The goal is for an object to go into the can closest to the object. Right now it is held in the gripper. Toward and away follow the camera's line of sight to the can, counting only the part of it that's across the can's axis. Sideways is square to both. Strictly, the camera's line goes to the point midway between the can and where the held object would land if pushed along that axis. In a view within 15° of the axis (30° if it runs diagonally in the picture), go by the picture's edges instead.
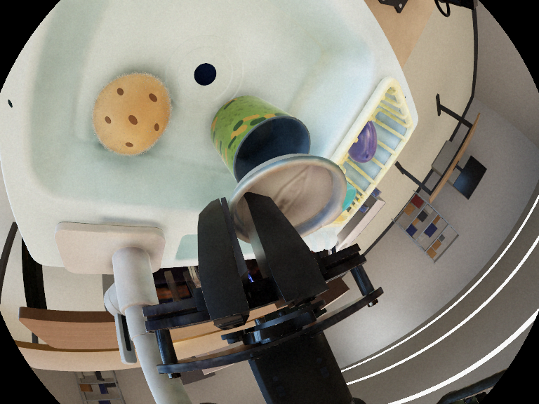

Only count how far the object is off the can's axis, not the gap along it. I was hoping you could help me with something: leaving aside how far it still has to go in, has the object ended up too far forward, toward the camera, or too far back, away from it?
forward
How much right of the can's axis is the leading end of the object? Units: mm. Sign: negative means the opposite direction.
-12.3
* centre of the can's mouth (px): x=275, y=158
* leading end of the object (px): x=285, y=198
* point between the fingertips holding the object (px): x=235, y=210
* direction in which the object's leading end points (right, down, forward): [-0.27, -0.72, 0.63]
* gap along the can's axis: 39.6 mm
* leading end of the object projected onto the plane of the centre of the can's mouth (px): x=253, y=161
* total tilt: 14°
